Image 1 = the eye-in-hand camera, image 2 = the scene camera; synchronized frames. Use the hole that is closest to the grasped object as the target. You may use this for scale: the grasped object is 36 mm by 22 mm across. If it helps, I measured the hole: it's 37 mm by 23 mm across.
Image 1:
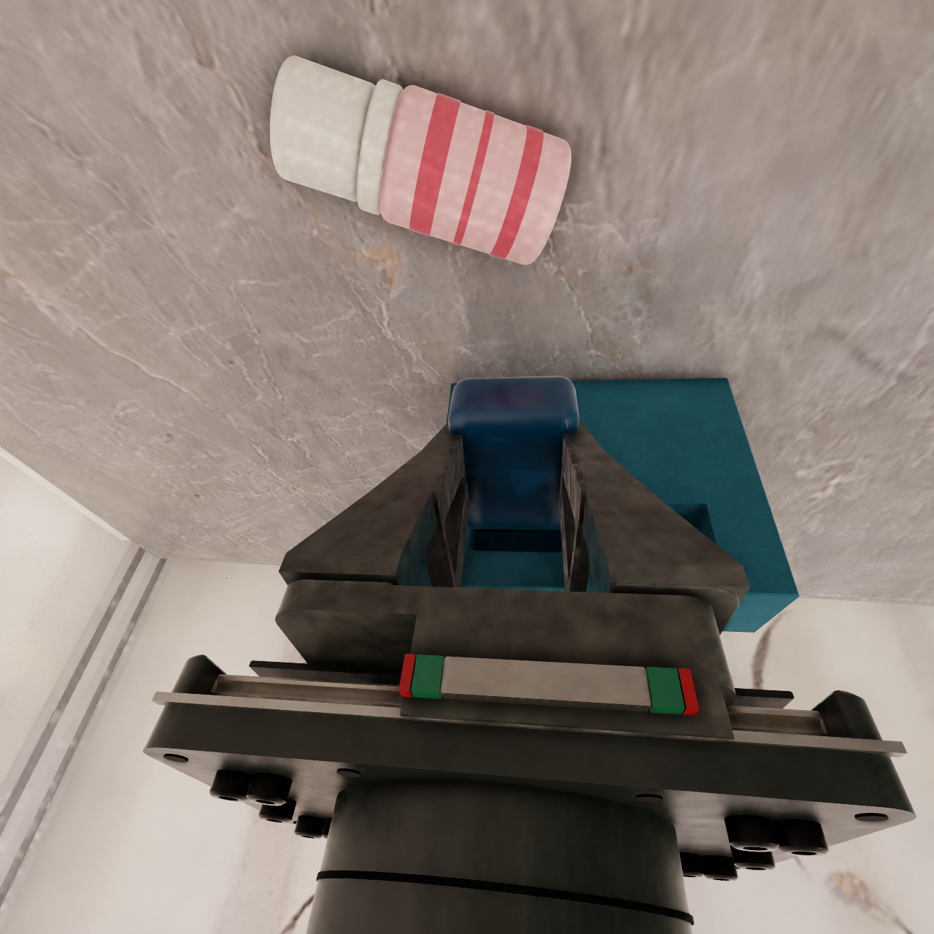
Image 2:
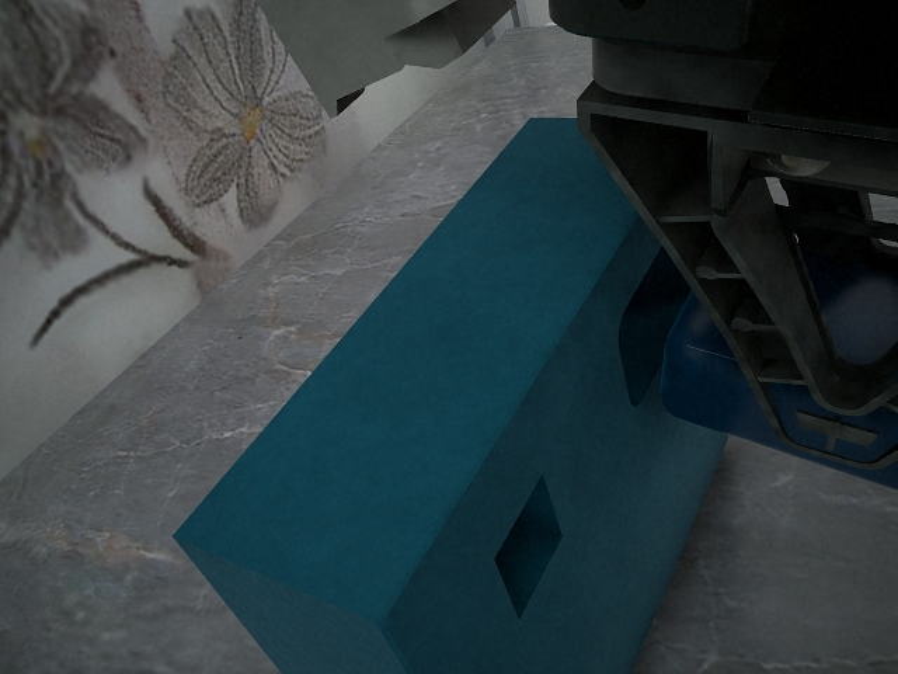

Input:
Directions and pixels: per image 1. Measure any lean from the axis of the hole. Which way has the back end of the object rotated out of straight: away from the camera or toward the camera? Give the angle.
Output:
Away from the camera, 11°
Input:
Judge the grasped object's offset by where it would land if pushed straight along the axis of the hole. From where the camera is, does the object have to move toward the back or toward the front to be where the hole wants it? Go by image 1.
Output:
front
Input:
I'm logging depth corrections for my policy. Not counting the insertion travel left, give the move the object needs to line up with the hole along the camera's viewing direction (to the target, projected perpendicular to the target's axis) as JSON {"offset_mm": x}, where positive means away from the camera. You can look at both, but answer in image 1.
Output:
{"offset_mm": -1.6}
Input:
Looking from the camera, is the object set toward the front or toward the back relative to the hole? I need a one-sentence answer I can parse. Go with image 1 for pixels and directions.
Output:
It is set toward the back.
